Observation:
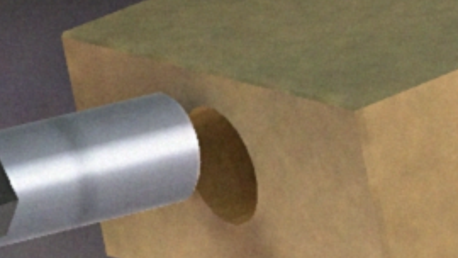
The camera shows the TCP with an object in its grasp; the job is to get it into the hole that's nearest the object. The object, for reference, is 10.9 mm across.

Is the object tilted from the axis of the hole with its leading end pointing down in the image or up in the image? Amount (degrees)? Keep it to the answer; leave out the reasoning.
down, 7.3°
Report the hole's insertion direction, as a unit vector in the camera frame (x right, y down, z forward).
[0.79, -0.34, 0.52]
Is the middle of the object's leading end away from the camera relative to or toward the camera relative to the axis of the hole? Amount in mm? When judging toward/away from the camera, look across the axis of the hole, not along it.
away, 2 mm
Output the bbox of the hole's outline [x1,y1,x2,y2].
[183, 106, 257, 225]
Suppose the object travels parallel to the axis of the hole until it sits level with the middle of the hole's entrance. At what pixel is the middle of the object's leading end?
[197, 136]
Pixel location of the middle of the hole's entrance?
[220, 165]
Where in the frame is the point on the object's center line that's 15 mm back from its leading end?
[41, 178]
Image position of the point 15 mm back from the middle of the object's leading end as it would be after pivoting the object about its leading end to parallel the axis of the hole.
[49, 196]
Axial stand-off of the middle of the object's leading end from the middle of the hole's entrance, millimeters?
3 mm
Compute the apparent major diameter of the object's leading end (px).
112 px
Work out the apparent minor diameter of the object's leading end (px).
52 px
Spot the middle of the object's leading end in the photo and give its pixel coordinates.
[175, 145]
